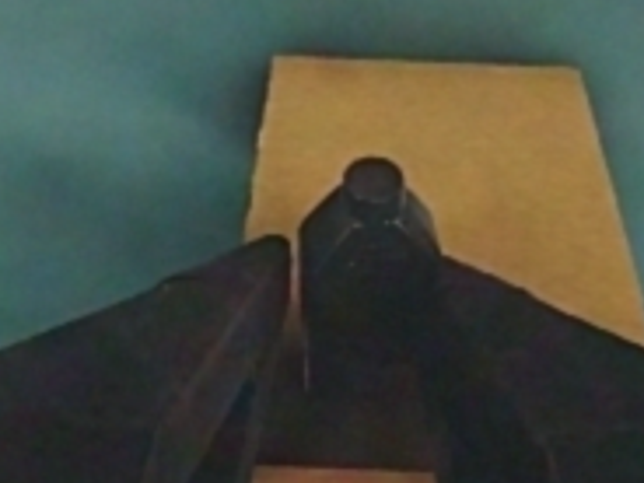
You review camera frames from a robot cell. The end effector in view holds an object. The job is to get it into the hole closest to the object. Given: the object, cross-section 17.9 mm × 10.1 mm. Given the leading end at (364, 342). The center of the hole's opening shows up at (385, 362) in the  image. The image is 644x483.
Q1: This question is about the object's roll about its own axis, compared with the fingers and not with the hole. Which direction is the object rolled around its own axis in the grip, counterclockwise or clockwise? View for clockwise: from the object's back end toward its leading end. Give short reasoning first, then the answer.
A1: Across its leading end, its midline runs from (303, 349) to (424, 335)
Square in the fingers, that would run from (303, 340) to (425, 344)
So it's rolled about 10° counterclockwise
Answer: counterclockwise
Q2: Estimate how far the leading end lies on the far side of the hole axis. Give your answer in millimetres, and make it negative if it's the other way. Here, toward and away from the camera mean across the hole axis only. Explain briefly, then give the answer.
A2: Leading end at (364, 342), hole at (385, 362)
Gap along the axis ≈ 3.6 mm
Pushed straight in, it lands at (363, 360)
Its miss has a component of 0.9 px away from the camera
Scale that way ≈ 4.76 px/mm
Offset = 0.9 / 4.76 = 0.2 mm
Answer: +0.2
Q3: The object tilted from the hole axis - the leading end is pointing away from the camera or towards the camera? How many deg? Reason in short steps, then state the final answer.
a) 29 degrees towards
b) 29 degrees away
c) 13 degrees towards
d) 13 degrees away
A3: Leading end at (364, 342)
30 mm back along its center line: (372, 206)
If it were straight, that would be at (373, 169)
The difference has a component of 31.4 px towards the camera
At about 4.5 px/mm, that's 31.4 / 4.5 = 7.0 mm
Its back end leans asin(7.0 / 30) = 13° that way, so its leading end points away from the camera
Answer: d
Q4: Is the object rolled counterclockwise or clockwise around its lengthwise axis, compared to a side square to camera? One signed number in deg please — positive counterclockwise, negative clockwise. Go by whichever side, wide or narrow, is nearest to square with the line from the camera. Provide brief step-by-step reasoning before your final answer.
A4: Across its leading end, its midline runs from (303, 349) to (424, 335)
Square to the camera, that would run from (303, 338) to (425, 345)
So it's rolled about 12° counterclockwise
Answer: +12
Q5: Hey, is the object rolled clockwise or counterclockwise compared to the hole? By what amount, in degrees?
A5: counterclockwise, 11 degrees
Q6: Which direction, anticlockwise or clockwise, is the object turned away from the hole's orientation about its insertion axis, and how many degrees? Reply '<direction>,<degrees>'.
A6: anticlockwise,11
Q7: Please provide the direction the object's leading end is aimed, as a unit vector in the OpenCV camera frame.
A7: [-0.02, 0.66, 0.75]
